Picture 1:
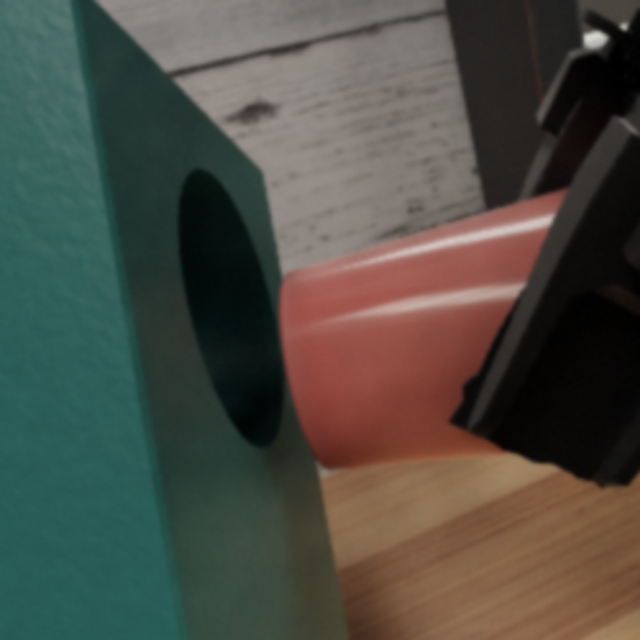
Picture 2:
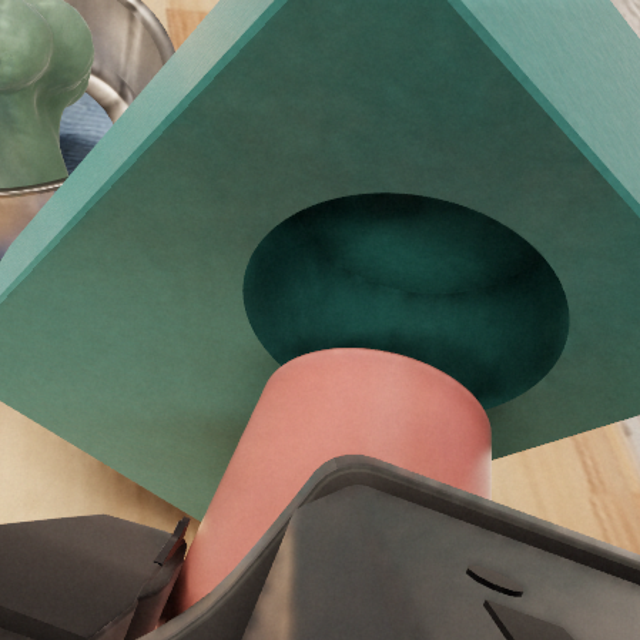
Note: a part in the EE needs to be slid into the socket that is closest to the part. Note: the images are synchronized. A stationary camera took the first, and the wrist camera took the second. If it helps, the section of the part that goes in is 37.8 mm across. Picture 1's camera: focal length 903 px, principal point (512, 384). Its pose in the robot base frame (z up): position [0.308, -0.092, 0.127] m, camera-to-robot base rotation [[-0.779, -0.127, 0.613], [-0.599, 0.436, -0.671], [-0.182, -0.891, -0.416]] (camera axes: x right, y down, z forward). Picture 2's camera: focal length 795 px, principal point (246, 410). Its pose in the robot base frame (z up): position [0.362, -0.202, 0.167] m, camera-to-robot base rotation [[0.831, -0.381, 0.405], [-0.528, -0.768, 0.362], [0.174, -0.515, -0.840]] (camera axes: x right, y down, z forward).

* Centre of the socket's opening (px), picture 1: (237, 310)
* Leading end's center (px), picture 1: (309, 371)
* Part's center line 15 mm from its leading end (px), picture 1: (400, 353)
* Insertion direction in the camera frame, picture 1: [-0.98, 0.20, 0.01]
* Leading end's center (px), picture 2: (373, 420)
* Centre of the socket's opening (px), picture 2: (397, 322)
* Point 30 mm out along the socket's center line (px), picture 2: (355, 515)
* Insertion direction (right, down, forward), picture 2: [0.26, -0.80, 0.54]
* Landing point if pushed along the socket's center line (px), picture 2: (382, 380)
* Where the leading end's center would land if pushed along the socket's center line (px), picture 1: (265, 380)
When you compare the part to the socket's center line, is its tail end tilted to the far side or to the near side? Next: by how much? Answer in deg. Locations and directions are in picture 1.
0°
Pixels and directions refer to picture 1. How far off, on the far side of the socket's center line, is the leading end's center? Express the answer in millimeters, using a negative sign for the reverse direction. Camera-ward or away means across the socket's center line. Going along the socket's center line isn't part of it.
6.4
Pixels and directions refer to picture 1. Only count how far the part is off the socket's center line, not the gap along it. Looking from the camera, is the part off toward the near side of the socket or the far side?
Far side
